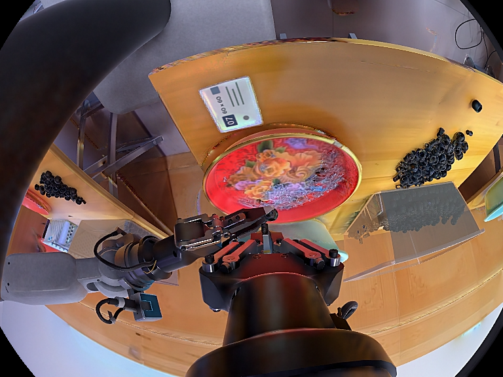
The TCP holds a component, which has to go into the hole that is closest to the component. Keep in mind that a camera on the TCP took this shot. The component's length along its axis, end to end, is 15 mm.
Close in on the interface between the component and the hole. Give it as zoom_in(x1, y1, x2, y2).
zoom_in(220, 180, 320, 280)
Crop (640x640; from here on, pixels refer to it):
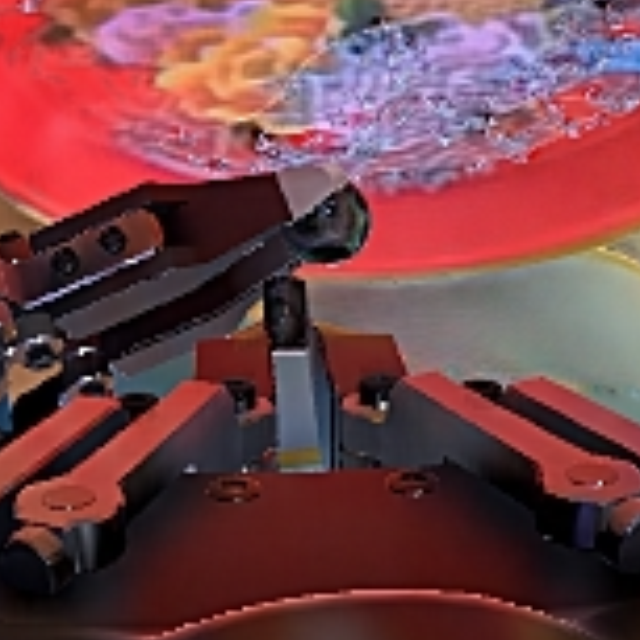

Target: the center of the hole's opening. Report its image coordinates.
(327, 253)

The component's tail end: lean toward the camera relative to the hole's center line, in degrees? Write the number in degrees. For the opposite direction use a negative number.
-12.5

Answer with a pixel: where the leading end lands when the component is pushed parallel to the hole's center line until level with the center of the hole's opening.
(282, 235)

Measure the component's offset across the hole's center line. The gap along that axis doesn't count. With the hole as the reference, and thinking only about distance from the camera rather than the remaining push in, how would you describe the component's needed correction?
Further from the camera

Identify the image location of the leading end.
(283, 270)

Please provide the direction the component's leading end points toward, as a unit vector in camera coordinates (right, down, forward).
[-0.03, -0.94, 0.33]

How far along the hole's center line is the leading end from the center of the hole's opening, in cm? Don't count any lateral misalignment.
0.71 cm
